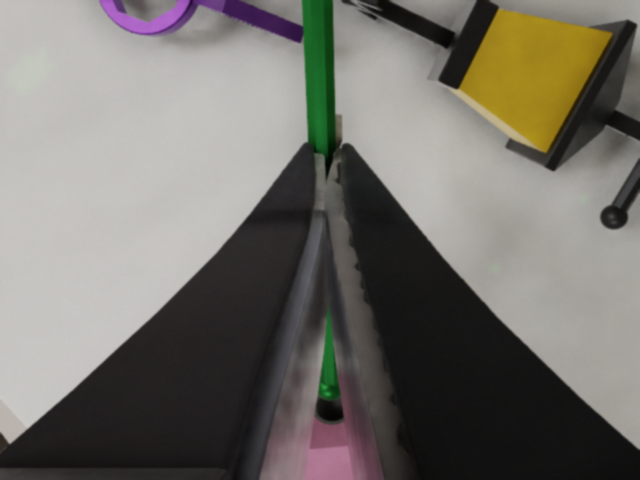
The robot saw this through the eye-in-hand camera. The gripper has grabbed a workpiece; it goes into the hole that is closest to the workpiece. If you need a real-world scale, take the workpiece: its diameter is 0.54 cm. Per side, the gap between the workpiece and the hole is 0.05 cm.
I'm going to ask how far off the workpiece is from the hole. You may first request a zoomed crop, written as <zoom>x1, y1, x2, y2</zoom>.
<zoom>240, 250, 470, 480</zoom>
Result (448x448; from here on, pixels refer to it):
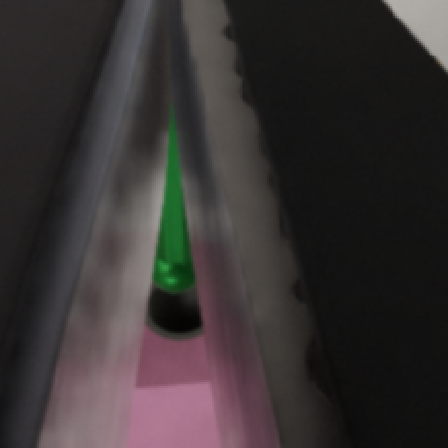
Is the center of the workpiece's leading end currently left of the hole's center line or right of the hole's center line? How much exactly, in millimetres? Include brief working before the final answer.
Leading end at [176, 285], hole at [179, 306]
Gap along the axis ≈ 6.7 mm
Pushed straight in, it lands at [178, 329]
Its miss has a component of 2.6 px left
Scale that way ≈ 10.16 px/mm
Offset = 2.6 / 10.16 = 0.3 mm
Answer: Left, 0.3 mm
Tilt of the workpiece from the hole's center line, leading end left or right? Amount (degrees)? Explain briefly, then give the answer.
Leading end at [176, 285]
10 mm back along its center line: [173, 200]
If it were straight, that would be at [173, 213]
The difference has a component of 0.8 px right
At about 11.18 px/mm, that's 0.8 / 11.18 = 0.1 mm
Its back end leans asin(0.1 / 10) = 1° that way, so its leading end points left
Answer: Left, 1°
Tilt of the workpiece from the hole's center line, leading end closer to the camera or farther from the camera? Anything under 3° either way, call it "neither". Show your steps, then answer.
If it were straight, the workpiece would be seen about 38° from end-on
It's seen about 48° from end-on
Its back end leans 48 - 38 = 10° farther from the camera, so its leading end points closer to the camera
Answer: Closer
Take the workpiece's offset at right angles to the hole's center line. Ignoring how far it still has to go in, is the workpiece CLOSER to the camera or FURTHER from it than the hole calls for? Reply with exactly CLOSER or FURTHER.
CLOSER
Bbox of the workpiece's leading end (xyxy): [150, 268, 201, 303]
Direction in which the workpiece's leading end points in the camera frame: [0.03, 0.89, 0.46]
